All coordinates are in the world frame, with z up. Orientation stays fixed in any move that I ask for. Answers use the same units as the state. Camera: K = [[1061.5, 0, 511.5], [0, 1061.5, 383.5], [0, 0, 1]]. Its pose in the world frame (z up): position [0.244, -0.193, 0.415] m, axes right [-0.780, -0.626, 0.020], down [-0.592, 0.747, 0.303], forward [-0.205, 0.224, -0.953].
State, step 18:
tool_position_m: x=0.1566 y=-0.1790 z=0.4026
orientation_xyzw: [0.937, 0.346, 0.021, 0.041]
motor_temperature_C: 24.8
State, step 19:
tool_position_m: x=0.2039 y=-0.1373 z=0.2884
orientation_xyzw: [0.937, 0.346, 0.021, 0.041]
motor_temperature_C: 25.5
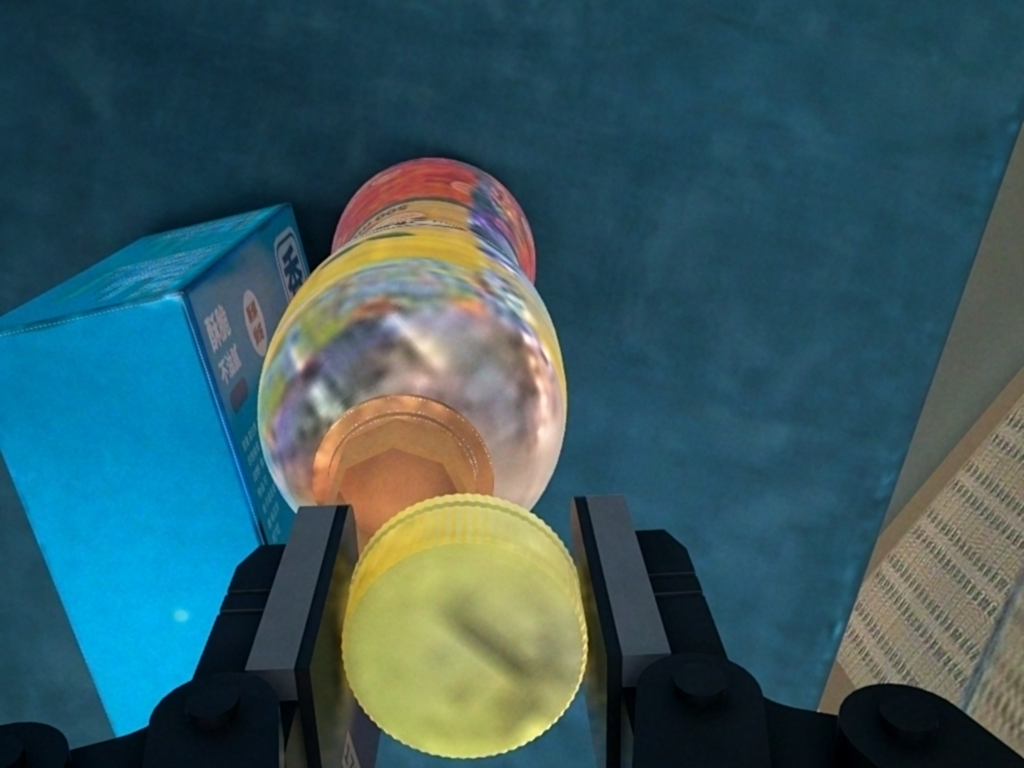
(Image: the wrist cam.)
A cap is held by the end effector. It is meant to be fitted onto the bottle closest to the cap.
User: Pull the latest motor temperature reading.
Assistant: 25.5 C

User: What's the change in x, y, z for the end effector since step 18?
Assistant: x=0.0473 y=0.0417 z=-0.1142

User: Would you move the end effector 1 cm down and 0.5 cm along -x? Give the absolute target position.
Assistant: x=0.1989 y=-0.1373 z=0.2784
